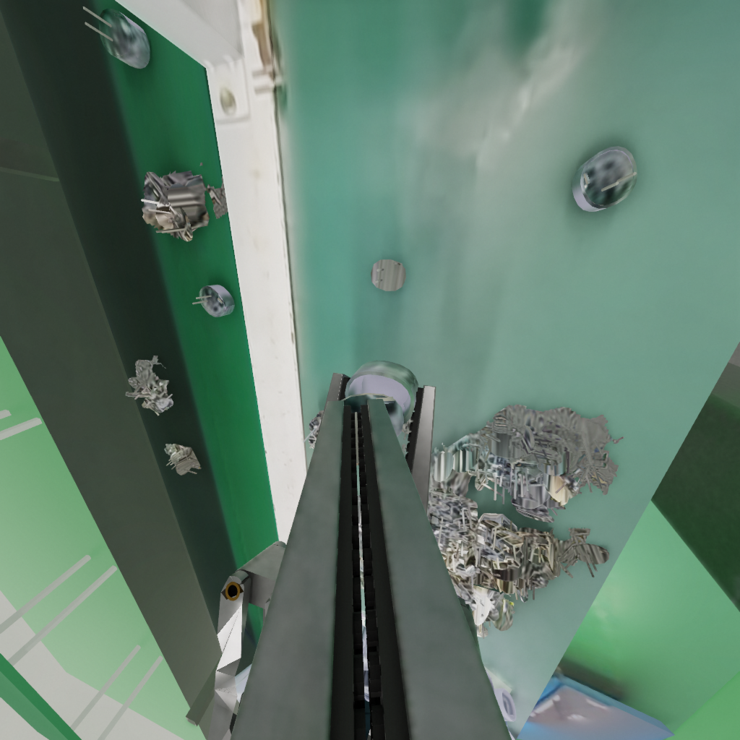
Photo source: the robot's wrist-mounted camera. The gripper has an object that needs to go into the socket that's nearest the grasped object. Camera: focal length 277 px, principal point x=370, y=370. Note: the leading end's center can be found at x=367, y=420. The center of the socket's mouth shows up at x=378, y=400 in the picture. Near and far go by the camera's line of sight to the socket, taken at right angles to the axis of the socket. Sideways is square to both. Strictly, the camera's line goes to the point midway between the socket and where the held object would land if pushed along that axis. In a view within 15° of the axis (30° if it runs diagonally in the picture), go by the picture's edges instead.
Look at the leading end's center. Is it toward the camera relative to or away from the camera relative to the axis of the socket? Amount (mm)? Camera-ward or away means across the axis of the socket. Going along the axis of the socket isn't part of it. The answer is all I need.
toward, 0.1 mm
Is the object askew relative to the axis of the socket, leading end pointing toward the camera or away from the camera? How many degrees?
away, 10.3 degrees
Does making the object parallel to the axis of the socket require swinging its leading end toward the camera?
yes
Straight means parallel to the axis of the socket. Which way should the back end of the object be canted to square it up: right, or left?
It should be canted left.
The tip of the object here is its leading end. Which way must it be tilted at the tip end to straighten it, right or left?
right
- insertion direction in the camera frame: [0.28, -0.37, 0.89]
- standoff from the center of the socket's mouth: 14.6 mm
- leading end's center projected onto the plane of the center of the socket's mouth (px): x=378, y=400
